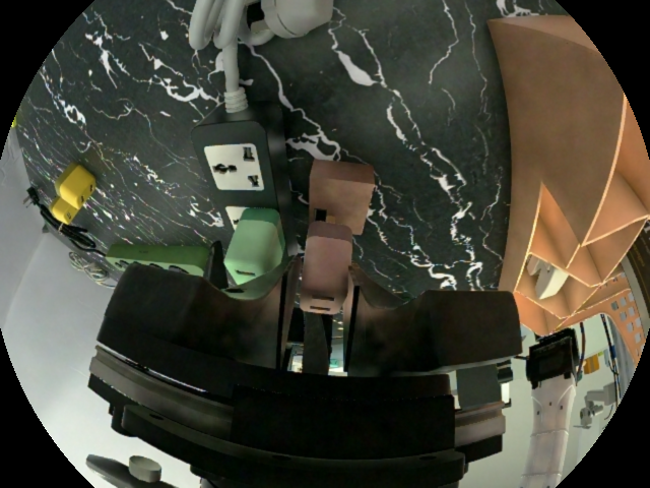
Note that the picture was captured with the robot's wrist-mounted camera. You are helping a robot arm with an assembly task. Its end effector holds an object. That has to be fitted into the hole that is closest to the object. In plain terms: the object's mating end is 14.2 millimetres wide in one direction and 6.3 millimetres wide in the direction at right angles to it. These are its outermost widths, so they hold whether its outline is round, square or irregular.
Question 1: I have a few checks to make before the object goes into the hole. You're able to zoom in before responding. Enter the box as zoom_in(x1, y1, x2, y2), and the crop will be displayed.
zoom_in(280, 190, 390, 300)
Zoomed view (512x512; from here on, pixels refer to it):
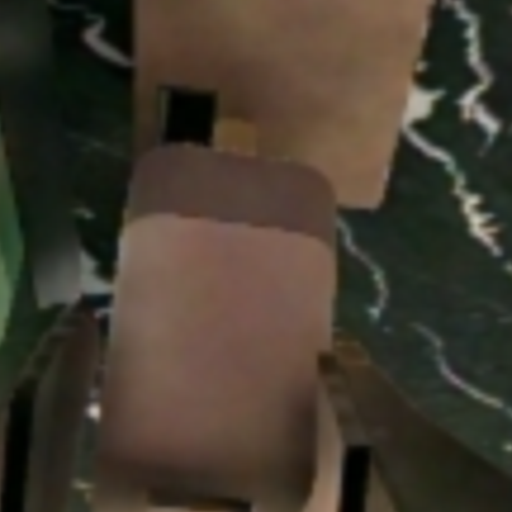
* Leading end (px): [230, 149]
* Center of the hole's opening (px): [185, 129]
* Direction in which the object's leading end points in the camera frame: [0.09, -0.81, 0.58]
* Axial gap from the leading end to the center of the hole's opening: 3.0 mm
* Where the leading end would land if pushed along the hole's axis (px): [232, 135]
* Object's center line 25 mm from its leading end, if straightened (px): [214, 282]

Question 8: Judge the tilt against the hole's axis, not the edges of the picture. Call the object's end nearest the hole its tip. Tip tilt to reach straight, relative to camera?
2° away from the camera.

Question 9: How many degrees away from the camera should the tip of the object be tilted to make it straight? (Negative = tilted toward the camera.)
2°

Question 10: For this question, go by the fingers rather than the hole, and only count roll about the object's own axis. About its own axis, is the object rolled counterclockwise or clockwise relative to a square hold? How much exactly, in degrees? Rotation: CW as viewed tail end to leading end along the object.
6° clockwise

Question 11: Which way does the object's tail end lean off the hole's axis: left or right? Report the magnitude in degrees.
1° right
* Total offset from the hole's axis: 7.3 mm
